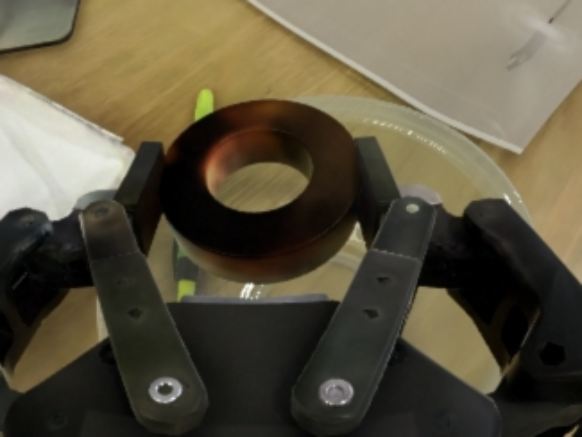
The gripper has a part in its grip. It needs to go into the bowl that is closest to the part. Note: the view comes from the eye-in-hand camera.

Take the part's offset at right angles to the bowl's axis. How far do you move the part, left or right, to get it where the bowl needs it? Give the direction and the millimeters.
19.5 mm right

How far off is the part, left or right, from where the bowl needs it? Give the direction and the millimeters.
19.5 mm left

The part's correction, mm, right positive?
19.5 mm

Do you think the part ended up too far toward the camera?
No

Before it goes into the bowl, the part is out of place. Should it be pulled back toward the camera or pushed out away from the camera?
Pulled back

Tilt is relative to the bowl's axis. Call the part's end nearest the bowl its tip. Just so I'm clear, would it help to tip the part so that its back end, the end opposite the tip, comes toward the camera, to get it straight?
Yes

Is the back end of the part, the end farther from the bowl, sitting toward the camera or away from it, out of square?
Away from it
